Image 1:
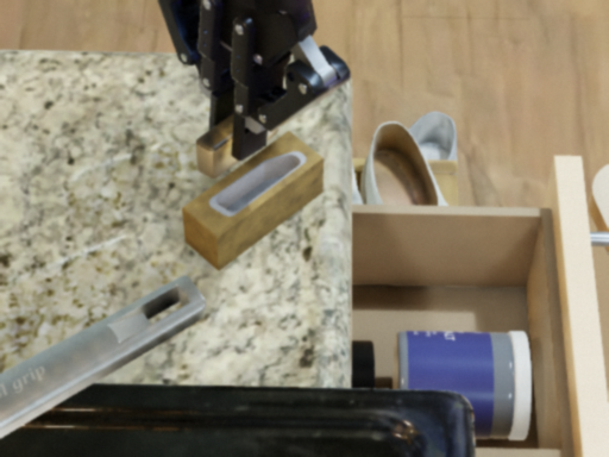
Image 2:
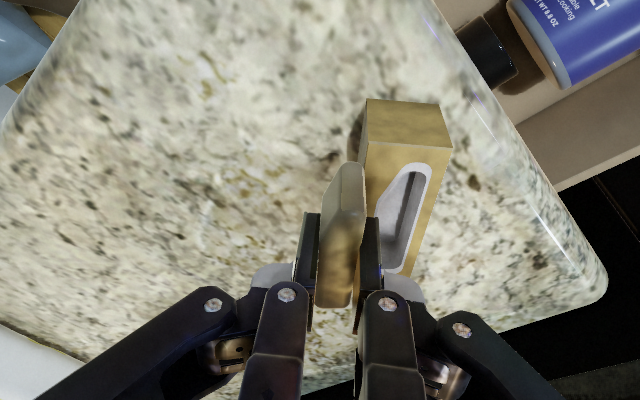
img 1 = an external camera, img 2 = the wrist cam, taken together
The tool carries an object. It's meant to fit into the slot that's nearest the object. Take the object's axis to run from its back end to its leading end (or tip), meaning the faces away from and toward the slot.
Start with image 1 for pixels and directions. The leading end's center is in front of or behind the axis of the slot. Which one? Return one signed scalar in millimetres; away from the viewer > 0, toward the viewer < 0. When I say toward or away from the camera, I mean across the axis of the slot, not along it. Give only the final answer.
20.8
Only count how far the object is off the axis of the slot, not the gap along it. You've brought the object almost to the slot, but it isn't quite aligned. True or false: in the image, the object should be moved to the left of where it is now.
False
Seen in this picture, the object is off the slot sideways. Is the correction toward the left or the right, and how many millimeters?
Toward the right, 10.8 mm
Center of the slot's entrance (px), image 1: [258, 180]
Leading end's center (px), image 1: [238, 150]
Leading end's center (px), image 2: [337, 214]
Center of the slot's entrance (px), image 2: [392, 226]
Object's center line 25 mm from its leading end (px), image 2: [335, 264]
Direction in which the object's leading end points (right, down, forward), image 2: [0.07, -0.66, 0.74]
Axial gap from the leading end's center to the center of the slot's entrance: 1.9 mm
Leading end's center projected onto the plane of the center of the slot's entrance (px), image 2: [337, 211]
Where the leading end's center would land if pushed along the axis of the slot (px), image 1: [238, 153]
